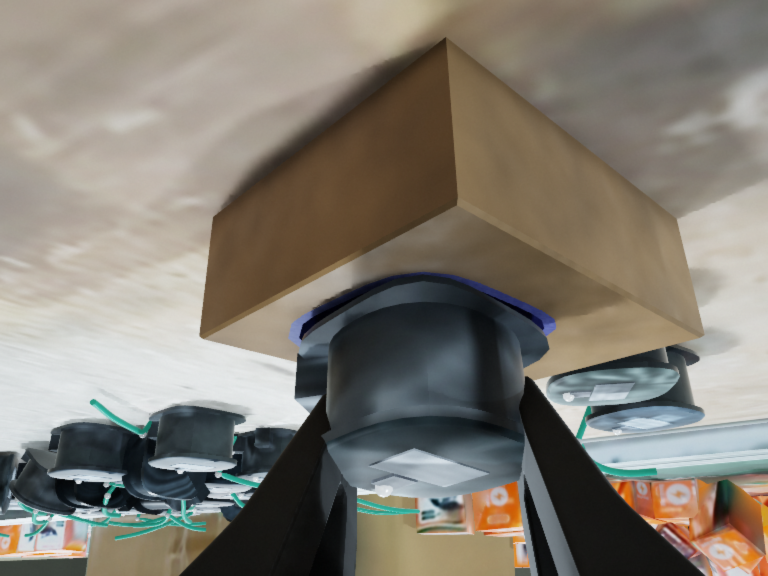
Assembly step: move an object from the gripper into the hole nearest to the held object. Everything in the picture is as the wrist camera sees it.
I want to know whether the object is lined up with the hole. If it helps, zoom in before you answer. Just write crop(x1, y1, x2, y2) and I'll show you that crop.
crop(160, 106, 630, 576)
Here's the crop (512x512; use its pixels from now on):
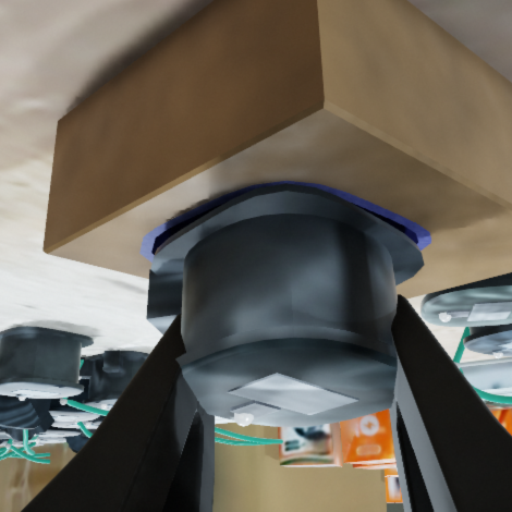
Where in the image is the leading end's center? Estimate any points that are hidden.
(279, 262)
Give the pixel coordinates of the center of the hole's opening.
(278, 247)
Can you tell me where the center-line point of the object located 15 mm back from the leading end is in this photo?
(283, 354)
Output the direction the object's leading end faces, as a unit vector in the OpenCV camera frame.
[-0.01, -0.84, 0.55]
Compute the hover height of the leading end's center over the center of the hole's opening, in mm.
3.9 mm
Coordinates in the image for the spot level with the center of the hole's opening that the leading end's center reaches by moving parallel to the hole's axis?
(278, 239)
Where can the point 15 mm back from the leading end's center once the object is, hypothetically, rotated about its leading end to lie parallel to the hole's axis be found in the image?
(282, 359)
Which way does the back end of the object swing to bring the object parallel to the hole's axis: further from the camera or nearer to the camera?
Further
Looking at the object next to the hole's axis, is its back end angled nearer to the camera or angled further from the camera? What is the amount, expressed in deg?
Nearer, 9°
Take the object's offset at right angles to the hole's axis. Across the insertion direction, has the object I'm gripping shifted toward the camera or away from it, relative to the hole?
It has shifted toward the camera.
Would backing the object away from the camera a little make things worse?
No
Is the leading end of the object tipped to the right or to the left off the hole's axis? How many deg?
0°
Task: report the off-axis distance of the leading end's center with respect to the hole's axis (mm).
3.8 mm
